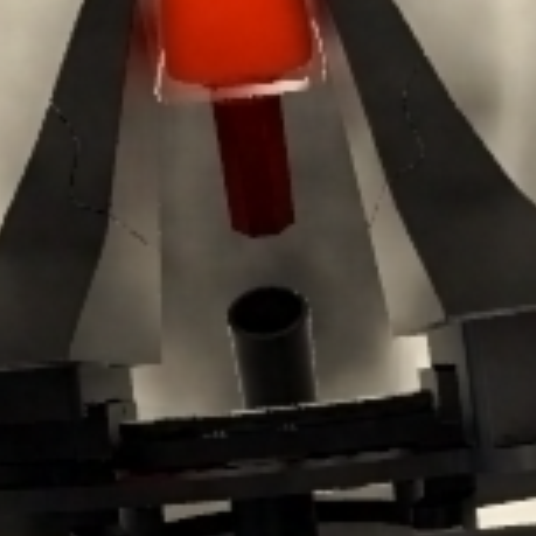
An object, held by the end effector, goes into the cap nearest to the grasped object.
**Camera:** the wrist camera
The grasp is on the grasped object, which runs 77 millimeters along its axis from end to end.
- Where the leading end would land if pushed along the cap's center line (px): (275, 303)
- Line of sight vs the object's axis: 56°
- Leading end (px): (263, 218)
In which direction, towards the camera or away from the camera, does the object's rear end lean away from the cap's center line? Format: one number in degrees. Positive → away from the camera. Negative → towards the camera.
-1
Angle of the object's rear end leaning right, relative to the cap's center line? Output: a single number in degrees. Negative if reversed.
0
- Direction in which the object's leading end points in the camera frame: [0.12, 0.82, 0.56]
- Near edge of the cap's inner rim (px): (270, 333)
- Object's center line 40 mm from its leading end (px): (235, 21)
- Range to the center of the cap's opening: 17.2 cm
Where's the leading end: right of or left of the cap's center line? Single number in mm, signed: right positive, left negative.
1.9
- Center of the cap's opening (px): (267, 310)
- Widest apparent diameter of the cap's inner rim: 70 px
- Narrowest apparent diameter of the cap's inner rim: 45 px
